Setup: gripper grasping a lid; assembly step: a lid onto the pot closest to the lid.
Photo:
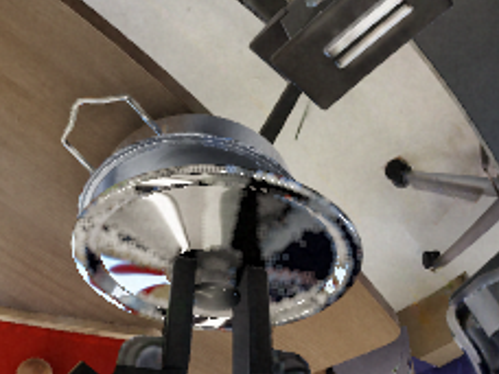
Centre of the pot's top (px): (193, 239)
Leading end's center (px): (215, 265)
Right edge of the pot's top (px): (309, 250)
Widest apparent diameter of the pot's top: 237 px
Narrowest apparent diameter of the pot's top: 174 px
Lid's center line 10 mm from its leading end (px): (214, 291)
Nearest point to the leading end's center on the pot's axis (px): (187, 289)
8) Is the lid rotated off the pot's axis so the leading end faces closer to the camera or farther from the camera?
Closer
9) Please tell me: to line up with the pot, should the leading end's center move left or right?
Left
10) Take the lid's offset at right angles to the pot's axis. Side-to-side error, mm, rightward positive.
9.5 mm
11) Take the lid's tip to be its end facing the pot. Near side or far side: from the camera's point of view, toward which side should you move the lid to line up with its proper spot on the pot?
Far side
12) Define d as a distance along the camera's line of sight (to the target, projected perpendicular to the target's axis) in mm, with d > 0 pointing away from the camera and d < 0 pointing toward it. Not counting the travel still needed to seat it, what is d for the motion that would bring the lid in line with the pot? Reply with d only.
14.4
